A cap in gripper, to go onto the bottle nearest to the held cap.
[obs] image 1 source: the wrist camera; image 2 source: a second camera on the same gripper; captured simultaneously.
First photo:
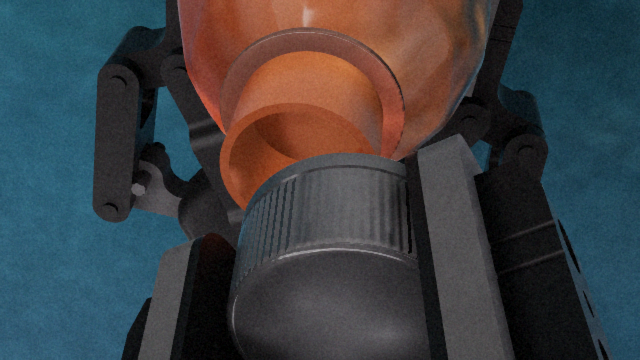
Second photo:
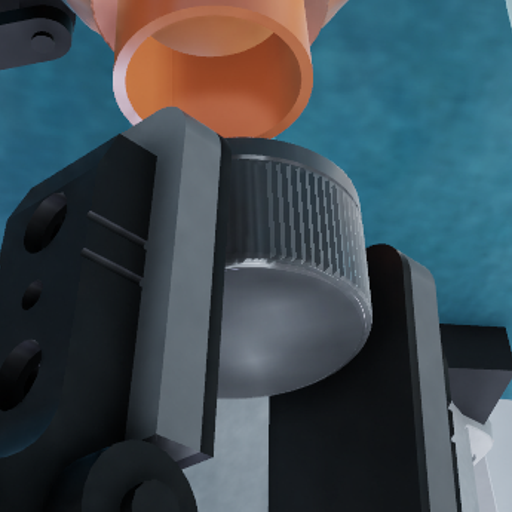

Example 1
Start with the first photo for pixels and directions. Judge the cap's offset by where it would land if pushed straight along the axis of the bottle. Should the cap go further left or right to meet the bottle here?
left
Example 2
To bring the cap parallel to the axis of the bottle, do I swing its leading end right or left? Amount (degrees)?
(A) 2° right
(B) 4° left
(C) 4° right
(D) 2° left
C
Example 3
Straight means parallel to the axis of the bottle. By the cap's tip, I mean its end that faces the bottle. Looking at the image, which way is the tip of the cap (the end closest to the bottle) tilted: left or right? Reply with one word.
left
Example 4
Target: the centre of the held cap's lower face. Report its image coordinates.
(348, 237)
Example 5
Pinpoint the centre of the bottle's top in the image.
(298, 172)
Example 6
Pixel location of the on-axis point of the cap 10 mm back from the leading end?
(347, 290)
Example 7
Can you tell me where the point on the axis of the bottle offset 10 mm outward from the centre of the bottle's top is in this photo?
(289, 212)
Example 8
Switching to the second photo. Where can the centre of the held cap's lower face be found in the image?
(237, 216)
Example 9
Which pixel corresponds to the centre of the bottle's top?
(214, 84)
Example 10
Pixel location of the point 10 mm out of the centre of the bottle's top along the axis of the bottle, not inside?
(216, 140)
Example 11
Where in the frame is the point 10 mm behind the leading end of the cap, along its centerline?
(240, 285)
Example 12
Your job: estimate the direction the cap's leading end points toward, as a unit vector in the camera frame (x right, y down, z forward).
[-0.10, -0.73, 0.67]
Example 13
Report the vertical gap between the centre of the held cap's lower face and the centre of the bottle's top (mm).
14.6
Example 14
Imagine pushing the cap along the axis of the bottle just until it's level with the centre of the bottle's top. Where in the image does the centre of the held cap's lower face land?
(233, 132)
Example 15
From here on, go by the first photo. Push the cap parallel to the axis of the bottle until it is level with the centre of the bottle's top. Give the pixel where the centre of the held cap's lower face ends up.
(356, 175)
